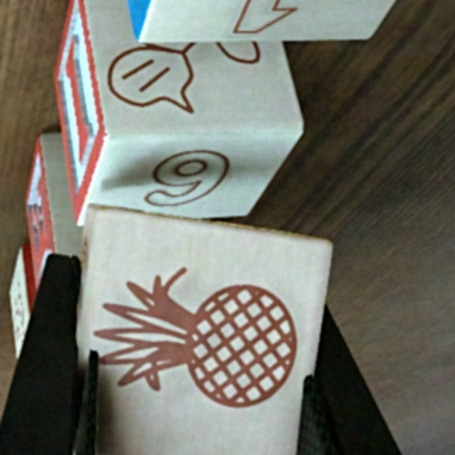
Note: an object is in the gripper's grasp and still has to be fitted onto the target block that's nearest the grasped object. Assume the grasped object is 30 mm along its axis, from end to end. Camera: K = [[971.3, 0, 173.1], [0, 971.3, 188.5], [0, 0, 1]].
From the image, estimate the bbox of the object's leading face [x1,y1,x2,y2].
[86, 201, 338, 241]
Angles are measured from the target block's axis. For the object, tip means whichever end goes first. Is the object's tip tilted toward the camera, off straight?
Yes.
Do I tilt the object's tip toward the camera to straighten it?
No.
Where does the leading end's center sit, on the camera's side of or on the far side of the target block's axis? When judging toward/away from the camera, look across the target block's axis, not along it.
camera's side
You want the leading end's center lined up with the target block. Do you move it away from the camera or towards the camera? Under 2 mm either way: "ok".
away
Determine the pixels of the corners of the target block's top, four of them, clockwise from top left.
(104, 137), (308, 129), (248, 218), (74, 229)
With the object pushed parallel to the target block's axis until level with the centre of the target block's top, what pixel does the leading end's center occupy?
(185, 145)
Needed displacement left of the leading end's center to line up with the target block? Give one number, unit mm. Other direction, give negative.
+1.2
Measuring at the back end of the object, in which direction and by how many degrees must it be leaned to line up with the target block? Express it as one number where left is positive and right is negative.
-20°
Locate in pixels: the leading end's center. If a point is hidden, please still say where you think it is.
(200, 219)
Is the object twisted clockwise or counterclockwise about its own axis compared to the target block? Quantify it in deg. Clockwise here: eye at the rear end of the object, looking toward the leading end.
6° counterclockwise
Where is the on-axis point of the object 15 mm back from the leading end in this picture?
(183, 328)
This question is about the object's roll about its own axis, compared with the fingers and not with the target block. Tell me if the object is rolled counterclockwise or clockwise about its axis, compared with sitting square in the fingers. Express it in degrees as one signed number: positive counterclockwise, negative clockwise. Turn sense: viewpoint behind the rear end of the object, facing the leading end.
+3
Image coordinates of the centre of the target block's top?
(184, 182)
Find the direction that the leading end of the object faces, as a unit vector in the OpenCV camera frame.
[0.15, -0.99, 0.02]
